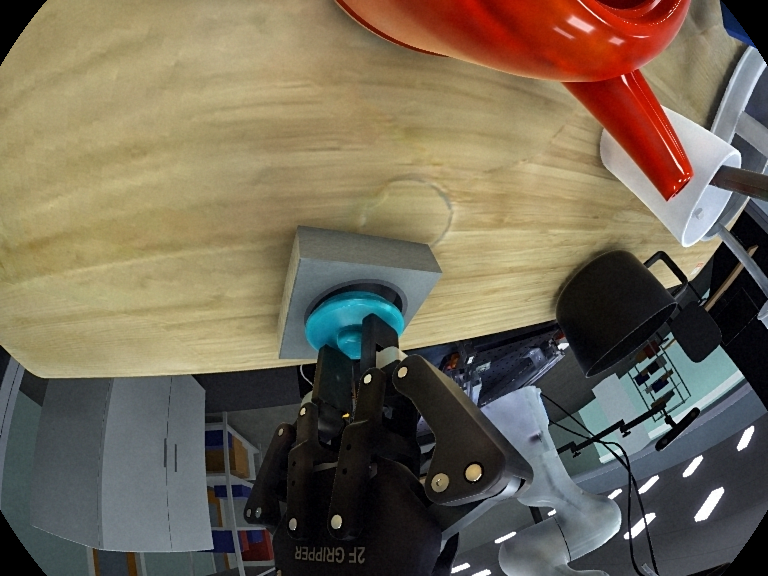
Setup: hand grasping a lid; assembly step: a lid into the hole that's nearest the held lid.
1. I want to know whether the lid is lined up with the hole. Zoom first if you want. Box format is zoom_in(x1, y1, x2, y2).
zoom_in(260, 170, 450, 360)
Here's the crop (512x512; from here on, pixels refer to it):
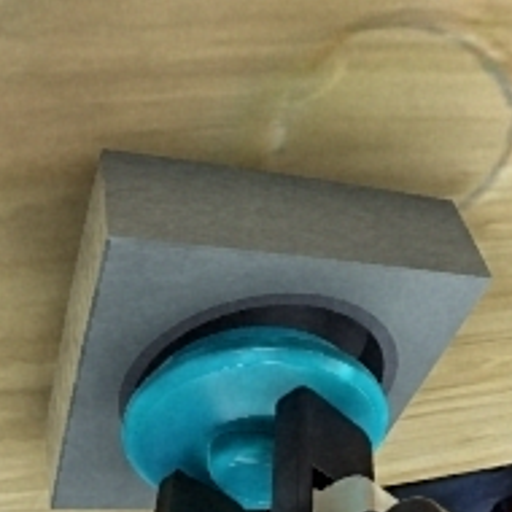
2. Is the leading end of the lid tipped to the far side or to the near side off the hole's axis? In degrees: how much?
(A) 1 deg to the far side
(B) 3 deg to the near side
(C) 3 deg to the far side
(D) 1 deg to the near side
C
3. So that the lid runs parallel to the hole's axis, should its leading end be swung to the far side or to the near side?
near side
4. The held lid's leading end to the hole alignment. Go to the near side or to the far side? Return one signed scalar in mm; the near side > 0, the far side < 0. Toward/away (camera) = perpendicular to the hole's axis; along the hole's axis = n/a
-3.1
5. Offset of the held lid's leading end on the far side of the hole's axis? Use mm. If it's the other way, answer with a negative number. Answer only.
-3.1
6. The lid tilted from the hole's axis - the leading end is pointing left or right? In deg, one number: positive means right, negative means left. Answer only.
5
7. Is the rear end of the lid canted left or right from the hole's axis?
left
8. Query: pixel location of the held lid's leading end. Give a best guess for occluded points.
(251, 400)
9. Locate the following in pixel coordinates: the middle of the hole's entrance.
(260, 394)
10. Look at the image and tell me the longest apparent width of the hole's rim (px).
256 px
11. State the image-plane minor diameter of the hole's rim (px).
152 px
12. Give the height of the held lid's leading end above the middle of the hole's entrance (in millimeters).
3.3 mm
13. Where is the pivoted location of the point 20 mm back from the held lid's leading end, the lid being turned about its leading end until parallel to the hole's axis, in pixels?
(269, 478)
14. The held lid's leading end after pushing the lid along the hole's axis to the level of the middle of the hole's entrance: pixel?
(248, 388)
